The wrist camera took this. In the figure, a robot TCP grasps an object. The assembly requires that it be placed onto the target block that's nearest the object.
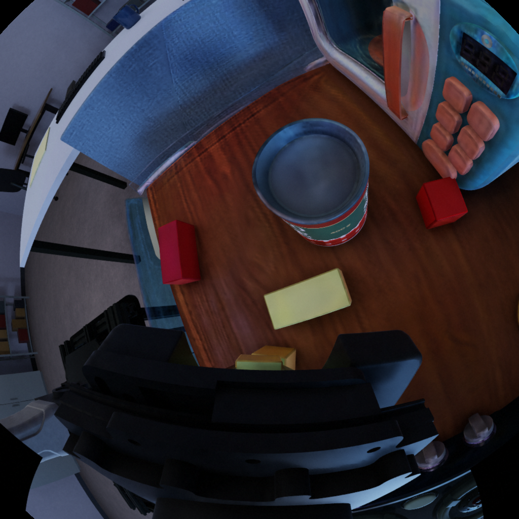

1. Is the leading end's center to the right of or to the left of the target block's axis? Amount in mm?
0 mm
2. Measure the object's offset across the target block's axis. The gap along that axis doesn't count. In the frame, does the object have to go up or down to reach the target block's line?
It has to go down in the frame.
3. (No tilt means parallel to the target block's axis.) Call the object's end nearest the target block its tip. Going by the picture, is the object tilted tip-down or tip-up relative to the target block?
tip-down
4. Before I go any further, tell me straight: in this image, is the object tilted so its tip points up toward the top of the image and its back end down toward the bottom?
No
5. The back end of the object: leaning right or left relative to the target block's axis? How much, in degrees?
24° right
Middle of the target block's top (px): (267, 372)
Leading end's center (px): (259, 374)
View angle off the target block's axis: 30°
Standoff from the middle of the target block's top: 16 mm
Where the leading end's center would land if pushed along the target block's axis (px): (268, 367)
